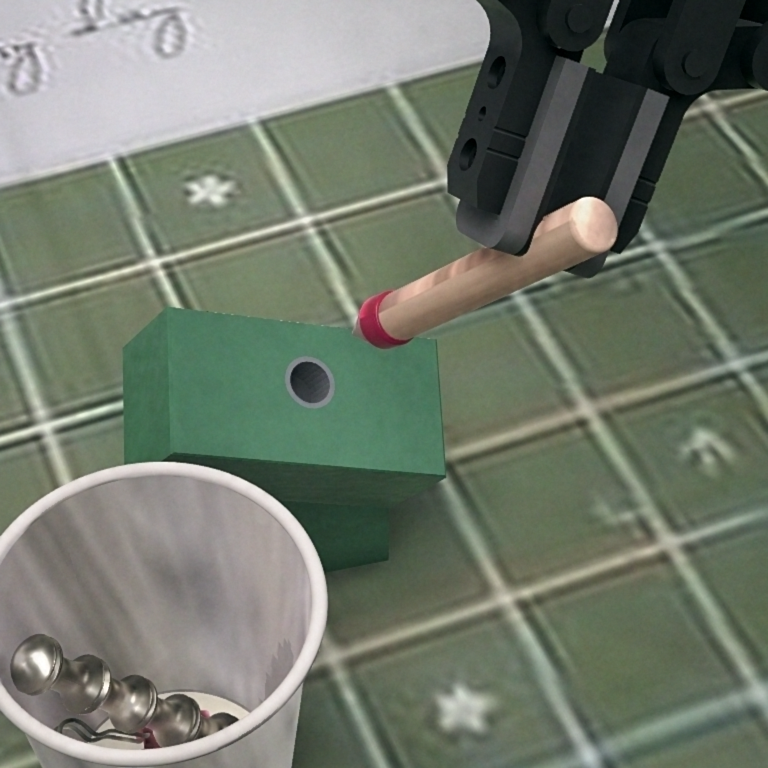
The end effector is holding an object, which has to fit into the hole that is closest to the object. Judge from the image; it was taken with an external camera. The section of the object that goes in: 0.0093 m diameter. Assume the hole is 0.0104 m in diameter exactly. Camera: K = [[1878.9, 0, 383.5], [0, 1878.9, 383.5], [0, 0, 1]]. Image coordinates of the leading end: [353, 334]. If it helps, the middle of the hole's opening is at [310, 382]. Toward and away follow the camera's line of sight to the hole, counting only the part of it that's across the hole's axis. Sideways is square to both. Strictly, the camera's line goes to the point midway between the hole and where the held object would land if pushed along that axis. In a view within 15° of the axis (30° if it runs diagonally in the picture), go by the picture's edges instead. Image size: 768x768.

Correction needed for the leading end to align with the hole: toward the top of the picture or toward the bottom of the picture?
down

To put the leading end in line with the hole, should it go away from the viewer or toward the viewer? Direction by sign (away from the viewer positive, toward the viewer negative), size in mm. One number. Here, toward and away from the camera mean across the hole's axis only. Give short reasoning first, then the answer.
Leading end at [353, 334], hole at [310, 382]
Gap along the axis ≈ 29.3 mm
Pushed straight in, it lands at [298, 374]
Its miss has a component of 4.9 px toward the viewer
Scale that way ≈ 3.61 px/mm
Offset = 4.9 / 3.61 = 1.4 mm
Final answer: 1.4

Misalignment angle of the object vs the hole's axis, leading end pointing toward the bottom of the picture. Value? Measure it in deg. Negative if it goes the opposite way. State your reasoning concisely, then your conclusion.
Leading end at [353, 334]
50 mm back along its center line: [473, 280]
If it were straight, that would be at [465, 252]
The difference has a component of 27.4 px toward the bottom of the picture
At about 4.99 px/mm, that's 27.4 / 4.99 = 5.5 mm
Its tail end leans asin(5.5 / 50) = 6° that way, so its leading end points toward the top of the picture
Final answer: -6

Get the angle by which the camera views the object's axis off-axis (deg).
32 degrees

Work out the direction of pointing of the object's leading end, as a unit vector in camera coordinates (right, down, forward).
[-0.49, 0.19, 0.85]
